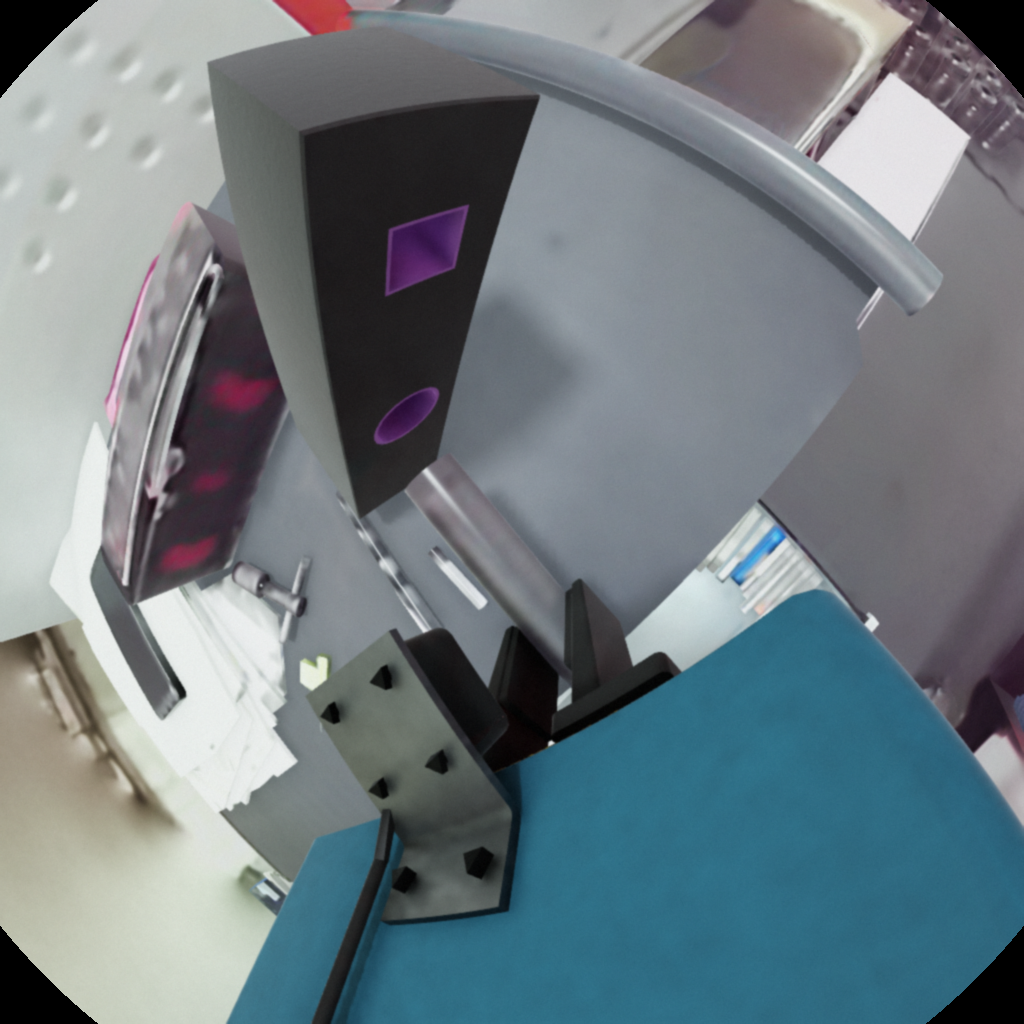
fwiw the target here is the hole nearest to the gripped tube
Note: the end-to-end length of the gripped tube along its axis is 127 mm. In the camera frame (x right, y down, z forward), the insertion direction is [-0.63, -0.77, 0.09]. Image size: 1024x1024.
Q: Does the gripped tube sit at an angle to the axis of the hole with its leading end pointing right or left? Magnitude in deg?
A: Left, 1 degree
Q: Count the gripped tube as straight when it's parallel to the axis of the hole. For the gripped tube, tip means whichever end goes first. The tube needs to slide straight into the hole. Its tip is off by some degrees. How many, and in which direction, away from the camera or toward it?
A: 6 degrees, toward the camera.
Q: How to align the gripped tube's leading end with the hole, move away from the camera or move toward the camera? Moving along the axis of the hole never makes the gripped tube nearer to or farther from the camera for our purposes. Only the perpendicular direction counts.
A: Toward
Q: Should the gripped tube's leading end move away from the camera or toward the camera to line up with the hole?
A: Toward
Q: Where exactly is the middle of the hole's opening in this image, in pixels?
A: (407, 416)
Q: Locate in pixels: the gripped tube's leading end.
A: (425, 469)
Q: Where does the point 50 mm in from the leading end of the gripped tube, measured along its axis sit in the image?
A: (518, 582)
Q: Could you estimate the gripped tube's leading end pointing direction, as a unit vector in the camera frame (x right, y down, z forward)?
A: [-0.63, -0.77, -0.02]
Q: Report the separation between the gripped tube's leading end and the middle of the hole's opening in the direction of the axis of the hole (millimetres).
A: 19 mm
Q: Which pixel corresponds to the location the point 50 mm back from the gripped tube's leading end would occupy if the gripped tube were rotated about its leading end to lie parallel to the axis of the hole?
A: (517, 585)
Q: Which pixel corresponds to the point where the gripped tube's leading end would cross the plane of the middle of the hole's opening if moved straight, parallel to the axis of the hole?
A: (394, 429)
